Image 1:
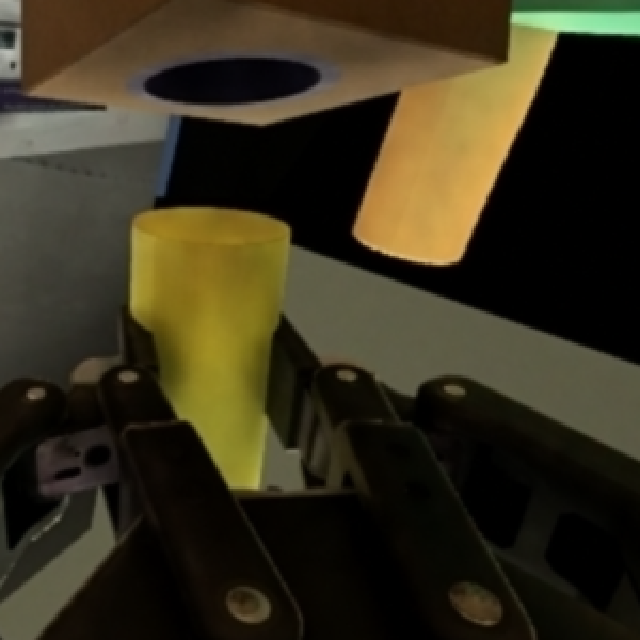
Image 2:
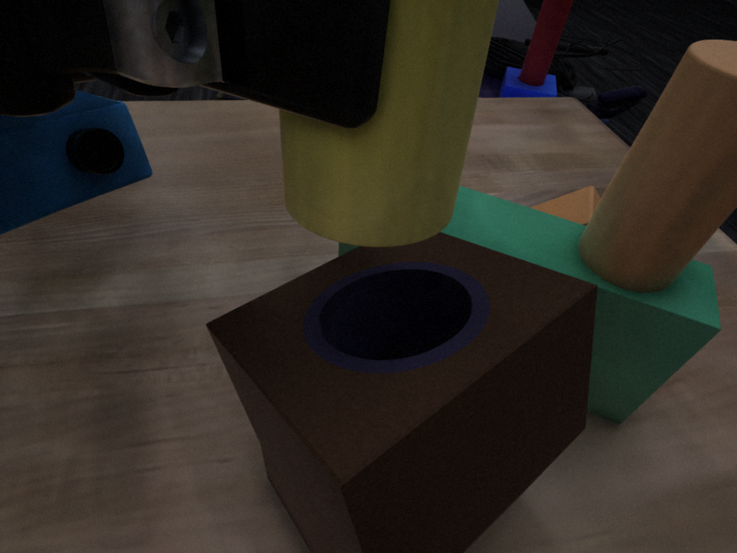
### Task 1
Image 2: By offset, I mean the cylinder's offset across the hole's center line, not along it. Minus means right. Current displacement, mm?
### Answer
1.0 mm

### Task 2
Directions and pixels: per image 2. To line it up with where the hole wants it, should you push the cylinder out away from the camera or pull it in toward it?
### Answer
Push out

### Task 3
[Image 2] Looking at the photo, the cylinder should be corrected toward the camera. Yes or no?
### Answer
No

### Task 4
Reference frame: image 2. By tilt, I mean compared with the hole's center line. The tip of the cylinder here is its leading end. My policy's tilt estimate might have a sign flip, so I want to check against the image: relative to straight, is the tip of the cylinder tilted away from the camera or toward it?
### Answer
The tip is tilted away from the camera.

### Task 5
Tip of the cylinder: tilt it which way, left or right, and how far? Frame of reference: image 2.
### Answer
13° to the right

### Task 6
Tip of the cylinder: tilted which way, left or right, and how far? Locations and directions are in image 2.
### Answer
13° to the left

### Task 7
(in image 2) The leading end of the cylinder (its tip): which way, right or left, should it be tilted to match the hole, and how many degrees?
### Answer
Right, 13°
